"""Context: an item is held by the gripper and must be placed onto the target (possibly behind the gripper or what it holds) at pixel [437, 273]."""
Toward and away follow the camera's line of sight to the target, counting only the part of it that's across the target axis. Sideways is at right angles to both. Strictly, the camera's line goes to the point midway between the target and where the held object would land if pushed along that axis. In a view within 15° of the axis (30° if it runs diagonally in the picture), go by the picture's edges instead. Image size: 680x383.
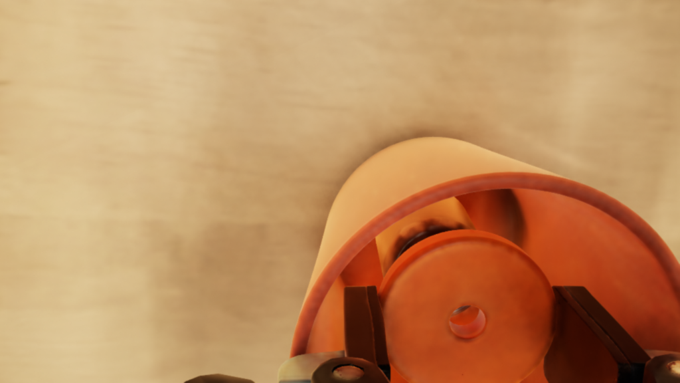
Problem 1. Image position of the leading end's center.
(461, 308)
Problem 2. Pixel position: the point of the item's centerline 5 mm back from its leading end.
(466, 317)
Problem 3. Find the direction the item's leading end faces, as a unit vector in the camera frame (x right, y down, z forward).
[-0.04, -0.25, 0.97]
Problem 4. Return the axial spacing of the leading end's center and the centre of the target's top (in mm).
27.3 mm
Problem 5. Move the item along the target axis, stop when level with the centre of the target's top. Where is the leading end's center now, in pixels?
(441, 262)
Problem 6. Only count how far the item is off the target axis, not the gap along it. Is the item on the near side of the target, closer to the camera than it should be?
Yes
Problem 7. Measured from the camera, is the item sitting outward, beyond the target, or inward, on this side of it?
Inward
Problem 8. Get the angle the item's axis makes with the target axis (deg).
2 deg
